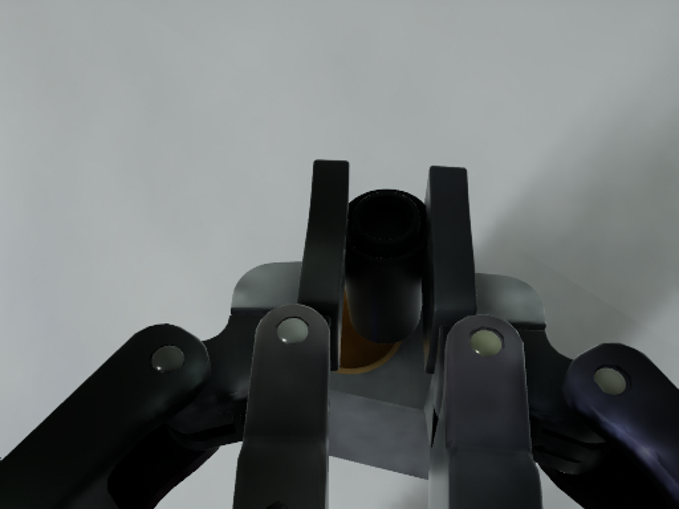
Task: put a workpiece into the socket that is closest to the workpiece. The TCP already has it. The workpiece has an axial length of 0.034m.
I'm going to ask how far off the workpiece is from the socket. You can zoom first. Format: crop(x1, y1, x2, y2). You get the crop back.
crop(220, 150, 510, 440)
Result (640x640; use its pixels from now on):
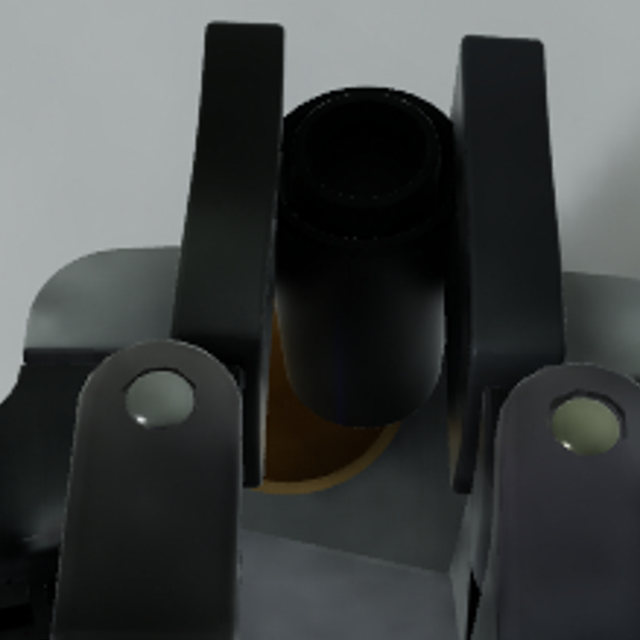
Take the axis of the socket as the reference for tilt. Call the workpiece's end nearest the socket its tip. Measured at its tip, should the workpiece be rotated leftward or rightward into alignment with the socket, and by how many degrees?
Rightward, 7°
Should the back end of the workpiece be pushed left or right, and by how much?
Left, 7°
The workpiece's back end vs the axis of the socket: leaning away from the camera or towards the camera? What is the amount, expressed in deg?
Away, 2°
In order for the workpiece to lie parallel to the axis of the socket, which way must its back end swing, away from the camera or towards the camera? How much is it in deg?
Towards, 2°
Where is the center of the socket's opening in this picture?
[295, 388]
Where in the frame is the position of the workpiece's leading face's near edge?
[378, 429]
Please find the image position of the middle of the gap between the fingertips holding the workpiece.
[367, 106]
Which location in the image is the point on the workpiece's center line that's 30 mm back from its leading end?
[366, 173]
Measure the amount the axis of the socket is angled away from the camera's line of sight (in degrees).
32°
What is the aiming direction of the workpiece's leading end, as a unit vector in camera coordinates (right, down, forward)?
[0.04, 0.64, 0.77]
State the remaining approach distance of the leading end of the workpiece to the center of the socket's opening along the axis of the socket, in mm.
3.5 mm
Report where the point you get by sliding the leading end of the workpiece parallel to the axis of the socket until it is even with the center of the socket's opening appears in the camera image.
[365, 380]
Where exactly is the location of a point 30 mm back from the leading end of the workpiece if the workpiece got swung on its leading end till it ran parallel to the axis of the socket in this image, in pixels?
[332, 189]
